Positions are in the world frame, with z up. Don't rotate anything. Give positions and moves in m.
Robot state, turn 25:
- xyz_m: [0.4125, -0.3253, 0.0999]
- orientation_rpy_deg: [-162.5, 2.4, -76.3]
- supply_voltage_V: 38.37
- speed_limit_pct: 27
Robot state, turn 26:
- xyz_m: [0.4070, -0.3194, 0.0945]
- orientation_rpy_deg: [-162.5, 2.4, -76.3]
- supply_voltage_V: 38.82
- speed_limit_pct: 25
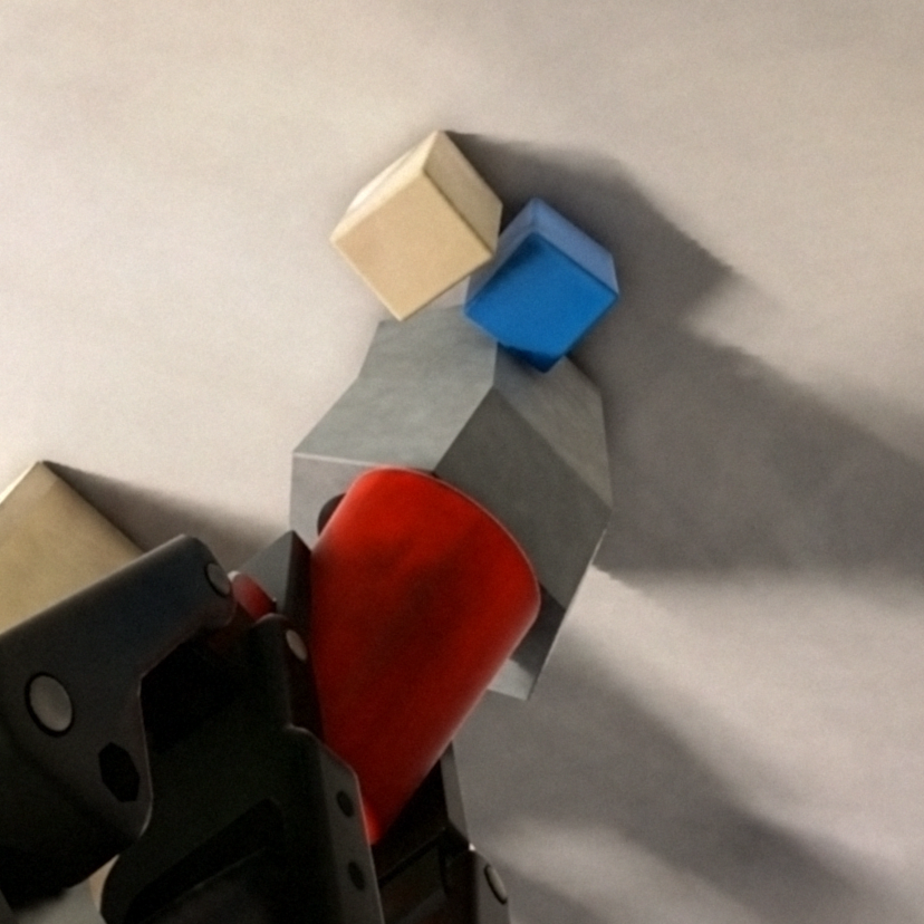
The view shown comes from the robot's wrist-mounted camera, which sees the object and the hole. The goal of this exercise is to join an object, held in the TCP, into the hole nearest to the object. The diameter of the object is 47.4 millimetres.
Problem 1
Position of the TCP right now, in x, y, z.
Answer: [0.4070, -0.3194, 0.0945]
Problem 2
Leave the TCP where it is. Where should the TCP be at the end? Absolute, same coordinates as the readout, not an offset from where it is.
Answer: [0.4070, -0.3194, 0.0945]
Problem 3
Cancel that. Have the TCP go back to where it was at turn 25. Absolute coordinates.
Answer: [0.4125, -0.3253, 0.0999]
